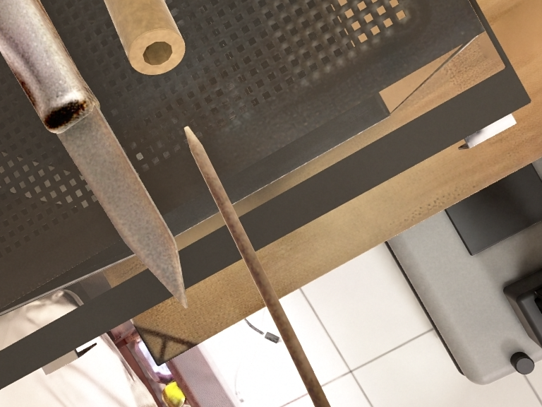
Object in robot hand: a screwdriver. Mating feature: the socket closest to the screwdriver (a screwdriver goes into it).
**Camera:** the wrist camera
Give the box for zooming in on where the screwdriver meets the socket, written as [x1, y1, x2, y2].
[50, 0, 280, 230]
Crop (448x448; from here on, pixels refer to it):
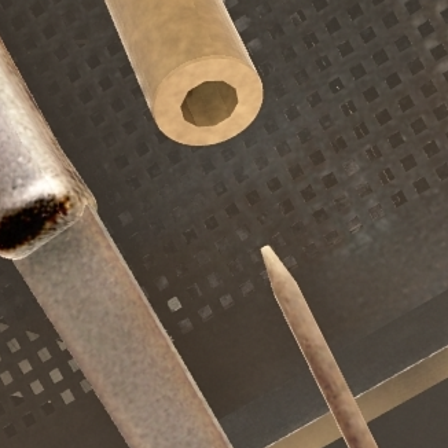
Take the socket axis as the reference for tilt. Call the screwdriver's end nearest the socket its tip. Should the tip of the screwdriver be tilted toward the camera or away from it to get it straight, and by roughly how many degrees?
Away from the camera, 9°
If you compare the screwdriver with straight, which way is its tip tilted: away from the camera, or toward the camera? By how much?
Toward the camera, 9 degrees
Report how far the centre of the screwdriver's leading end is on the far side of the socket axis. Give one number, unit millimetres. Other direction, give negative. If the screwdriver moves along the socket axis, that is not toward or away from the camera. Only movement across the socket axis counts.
+7.7
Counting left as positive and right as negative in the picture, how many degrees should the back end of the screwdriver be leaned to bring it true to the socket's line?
2°
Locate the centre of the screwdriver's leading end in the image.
(265, 248)
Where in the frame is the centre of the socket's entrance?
(209, 104)
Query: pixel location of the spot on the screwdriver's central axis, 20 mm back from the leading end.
(315, 351)
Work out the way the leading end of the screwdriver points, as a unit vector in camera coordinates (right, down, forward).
[-0.45, -0.87, 0.21]
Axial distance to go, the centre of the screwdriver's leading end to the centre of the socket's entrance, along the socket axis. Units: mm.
25.6 mm
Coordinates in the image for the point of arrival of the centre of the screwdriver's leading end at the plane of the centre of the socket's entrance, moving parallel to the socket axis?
(215, 137)
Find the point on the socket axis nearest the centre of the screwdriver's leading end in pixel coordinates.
(261, 218)
